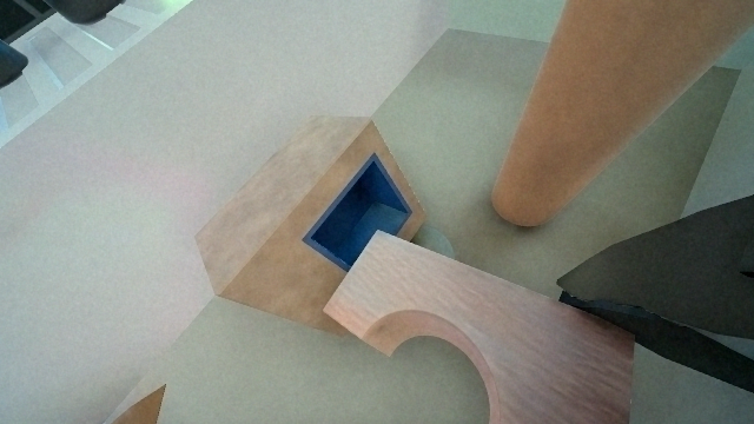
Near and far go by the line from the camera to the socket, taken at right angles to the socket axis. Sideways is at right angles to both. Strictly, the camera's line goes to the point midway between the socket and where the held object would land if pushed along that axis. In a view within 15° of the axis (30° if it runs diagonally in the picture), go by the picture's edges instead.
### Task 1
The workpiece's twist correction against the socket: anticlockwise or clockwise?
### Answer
The twist correction is anticlockwise.
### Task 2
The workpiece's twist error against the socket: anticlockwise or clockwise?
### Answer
The twist error is clockwise.
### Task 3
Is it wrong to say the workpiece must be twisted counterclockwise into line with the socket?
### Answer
No
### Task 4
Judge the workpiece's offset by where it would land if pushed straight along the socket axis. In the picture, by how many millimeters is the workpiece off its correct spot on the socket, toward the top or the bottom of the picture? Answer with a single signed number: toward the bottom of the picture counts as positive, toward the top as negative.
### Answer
+17.7 mm
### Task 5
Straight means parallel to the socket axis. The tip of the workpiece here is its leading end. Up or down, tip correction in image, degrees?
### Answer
Up 7°
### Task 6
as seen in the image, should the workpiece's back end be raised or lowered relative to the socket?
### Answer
it should be lowered.
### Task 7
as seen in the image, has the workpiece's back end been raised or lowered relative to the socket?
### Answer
it's been raised.
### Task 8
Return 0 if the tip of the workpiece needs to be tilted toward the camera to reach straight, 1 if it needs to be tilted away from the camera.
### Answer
1
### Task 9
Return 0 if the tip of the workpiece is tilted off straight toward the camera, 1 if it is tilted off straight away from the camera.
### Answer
0
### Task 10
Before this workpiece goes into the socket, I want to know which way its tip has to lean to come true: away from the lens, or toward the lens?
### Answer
Away from the lens
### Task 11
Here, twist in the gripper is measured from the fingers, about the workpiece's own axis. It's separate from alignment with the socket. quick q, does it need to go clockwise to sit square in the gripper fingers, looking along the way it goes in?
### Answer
no
